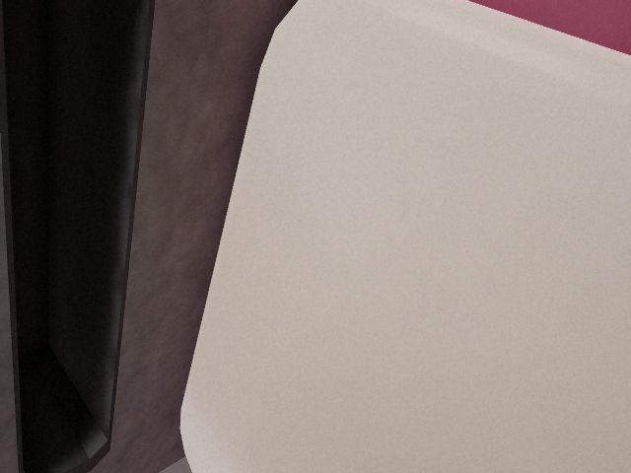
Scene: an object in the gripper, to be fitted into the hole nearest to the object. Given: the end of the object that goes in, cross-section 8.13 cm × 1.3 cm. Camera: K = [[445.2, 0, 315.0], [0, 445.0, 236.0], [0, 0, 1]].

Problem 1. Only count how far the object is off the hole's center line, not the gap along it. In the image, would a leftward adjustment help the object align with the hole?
Yes
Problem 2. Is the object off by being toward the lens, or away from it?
Away from the lens, 7.3 mm.
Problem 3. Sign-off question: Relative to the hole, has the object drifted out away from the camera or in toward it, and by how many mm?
Out away from the camera, 7.3 mm
